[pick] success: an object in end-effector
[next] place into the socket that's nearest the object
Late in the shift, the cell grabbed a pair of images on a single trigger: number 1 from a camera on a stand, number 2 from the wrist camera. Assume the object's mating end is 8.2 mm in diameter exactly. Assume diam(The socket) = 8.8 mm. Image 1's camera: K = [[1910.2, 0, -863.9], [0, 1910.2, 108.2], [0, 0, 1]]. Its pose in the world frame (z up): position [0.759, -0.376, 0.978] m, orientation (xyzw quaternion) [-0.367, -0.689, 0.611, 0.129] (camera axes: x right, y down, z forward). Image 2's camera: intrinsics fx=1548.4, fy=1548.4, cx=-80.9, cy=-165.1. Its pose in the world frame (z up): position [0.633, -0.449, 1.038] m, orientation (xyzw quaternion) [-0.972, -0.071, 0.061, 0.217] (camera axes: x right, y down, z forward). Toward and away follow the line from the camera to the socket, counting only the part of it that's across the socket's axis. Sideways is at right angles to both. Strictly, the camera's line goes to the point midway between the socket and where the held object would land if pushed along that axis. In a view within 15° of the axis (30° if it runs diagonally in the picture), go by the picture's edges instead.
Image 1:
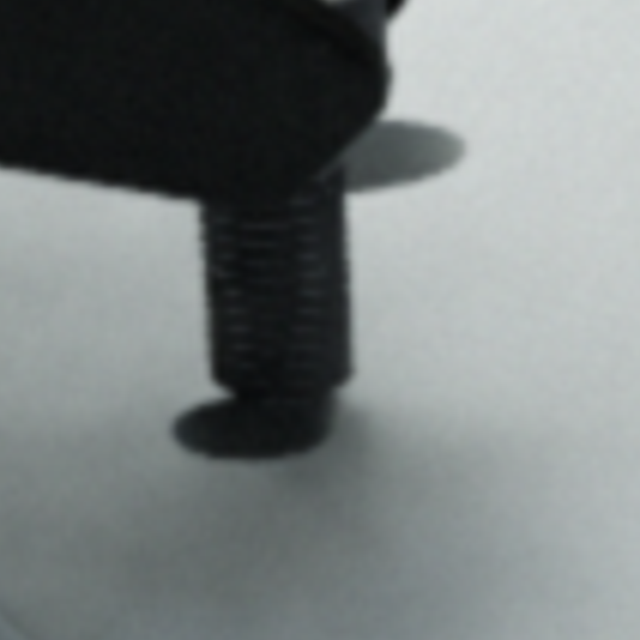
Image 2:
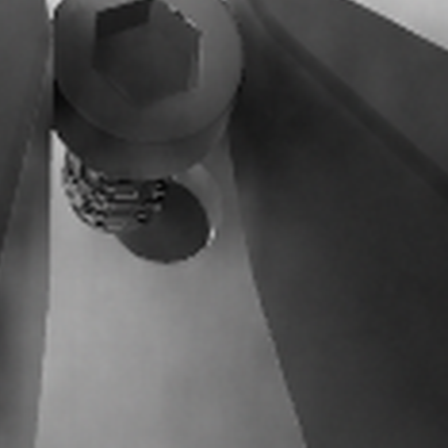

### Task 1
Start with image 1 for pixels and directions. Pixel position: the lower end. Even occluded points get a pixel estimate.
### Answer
[280, 373]
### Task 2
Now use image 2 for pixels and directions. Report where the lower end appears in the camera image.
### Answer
[113, 182]
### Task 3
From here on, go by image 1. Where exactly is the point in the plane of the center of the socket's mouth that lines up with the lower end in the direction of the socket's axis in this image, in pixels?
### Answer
[284, 399]
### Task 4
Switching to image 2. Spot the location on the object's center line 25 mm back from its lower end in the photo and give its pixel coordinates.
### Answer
[142, 65]
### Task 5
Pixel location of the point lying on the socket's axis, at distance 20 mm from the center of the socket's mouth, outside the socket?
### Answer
[179, 143]
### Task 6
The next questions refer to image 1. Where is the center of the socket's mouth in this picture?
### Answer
[249, 426]
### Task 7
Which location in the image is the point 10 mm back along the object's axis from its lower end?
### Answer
[273, 238]
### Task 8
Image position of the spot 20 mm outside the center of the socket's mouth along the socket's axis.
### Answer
[204, 141]
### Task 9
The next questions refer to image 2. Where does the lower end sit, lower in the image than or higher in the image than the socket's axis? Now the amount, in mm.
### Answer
higher, 2 mm
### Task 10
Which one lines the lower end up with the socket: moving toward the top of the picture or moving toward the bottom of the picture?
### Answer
down
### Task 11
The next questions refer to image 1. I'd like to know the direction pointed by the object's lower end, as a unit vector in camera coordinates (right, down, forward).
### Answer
[0.24, 0.92, 0.31]
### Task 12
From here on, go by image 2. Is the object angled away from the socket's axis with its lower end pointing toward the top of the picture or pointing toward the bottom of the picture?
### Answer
down
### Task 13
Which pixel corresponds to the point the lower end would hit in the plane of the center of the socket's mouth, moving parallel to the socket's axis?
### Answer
[113, 187]
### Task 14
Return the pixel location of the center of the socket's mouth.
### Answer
[163, 205]
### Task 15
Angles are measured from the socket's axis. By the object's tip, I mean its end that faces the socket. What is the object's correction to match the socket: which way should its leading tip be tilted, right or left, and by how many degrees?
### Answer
Right, 3 degrees
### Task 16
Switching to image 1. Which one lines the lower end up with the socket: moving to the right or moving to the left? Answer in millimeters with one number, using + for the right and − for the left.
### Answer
-2
